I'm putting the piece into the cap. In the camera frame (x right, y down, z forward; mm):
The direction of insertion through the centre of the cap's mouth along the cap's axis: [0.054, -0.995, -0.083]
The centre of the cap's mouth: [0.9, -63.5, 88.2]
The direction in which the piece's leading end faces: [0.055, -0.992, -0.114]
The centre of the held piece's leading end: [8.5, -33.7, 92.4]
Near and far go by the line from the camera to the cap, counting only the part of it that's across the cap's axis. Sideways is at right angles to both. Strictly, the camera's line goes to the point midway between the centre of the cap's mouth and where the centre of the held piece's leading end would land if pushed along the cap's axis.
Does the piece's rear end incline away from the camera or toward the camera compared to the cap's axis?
Away

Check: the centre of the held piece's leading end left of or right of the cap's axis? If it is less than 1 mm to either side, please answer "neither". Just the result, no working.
Right

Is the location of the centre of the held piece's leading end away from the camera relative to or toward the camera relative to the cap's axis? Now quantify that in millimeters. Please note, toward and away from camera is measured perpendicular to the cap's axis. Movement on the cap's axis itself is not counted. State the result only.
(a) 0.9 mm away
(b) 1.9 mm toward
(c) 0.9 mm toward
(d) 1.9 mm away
d
